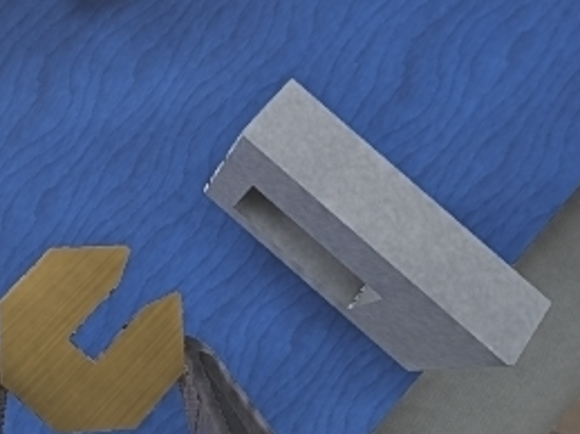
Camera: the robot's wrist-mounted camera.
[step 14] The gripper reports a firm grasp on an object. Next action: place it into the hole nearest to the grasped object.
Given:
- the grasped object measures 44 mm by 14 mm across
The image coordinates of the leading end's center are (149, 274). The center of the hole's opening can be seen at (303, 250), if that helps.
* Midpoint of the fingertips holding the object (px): (93, 358)
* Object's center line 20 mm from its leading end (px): (97, 331)
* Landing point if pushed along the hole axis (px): (231, 183)
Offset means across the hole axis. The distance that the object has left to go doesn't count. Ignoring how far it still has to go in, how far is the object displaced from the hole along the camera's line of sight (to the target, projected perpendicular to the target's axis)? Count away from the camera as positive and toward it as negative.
-3 mm
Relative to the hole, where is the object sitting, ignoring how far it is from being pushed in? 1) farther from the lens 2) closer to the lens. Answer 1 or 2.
2
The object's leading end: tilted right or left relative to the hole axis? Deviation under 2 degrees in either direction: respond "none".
none
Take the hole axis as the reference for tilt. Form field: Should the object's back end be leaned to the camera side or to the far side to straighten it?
The back end should be leaned 5° to the camera side.
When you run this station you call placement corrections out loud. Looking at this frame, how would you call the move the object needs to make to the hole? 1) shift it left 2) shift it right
2
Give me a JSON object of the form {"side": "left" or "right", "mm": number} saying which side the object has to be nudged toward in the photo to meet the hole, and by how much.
{"side": "right", "mm": 27}
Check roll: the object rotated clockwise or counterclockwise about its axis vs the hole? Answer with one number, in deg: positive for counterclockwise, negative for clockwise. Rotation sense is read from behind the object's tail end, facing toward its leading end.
-3
